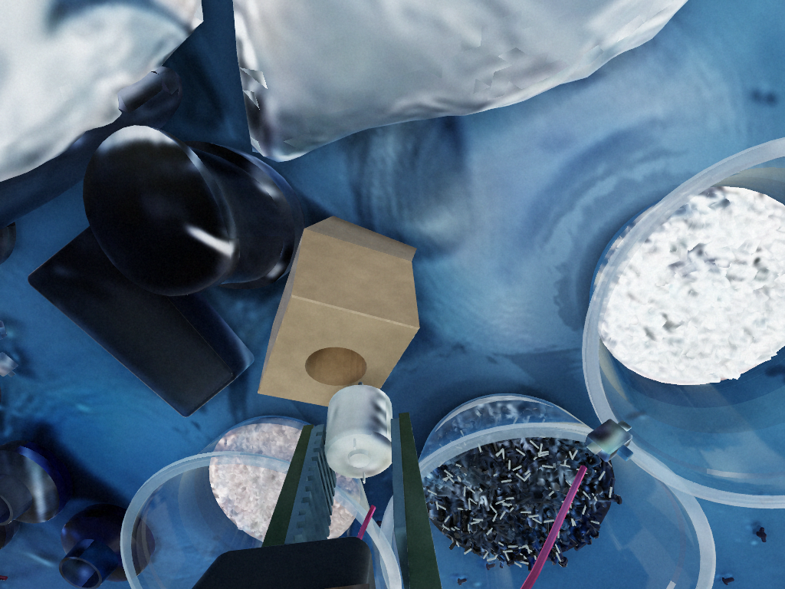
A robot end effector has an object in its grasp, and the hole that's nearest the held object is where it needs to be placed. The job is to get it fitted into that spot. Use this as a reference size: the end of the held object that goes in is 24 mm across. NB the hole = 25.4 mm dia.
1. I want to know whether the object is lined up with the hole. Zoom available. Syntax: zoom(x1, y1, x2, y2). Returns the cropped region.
zoom(190, 249, 530, 589)
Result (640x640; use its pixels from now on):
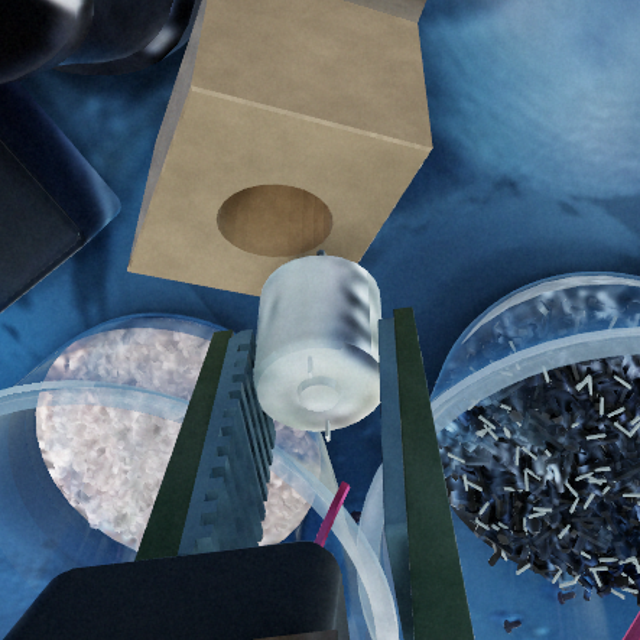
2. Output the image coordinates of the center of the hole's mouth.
(275, 222)
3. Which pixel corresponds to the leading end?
(321, 252)
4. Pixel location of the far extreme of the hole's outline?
(274, 257)
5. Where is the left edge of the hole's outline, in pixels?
(216, 220)
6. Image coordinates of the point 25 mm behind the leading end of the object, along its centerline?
(319, 343)
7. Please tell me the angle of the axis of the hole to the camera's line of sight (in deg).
52 degrees
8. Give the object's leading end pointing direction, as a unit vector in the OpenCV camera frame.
[-0.05, -0.51, 0.86]
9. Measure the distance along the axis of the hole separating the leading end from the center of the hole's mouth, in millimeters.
6.7 mm
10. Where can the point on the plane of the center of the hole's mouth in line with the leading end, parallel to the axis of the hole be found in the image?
(321, 227)
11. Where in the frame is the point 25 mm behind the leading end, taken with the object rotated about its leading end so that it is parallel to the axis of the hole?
(319, 359)
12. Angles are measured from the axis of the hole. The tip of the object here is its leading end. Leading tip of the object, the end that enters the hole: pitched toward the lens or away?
Away
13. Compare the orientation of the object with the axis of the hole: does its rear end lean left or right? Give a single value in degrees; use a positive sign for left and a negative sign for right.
0
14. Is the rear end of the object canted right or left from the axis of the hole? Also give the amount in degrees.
0 degrees
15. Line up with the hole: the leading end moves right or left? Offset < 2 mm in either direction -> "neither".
Left
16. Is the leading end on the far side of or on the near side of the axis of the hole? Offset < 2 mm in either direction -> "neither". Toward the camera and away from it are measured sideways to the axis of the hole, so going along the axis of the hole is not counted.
neither
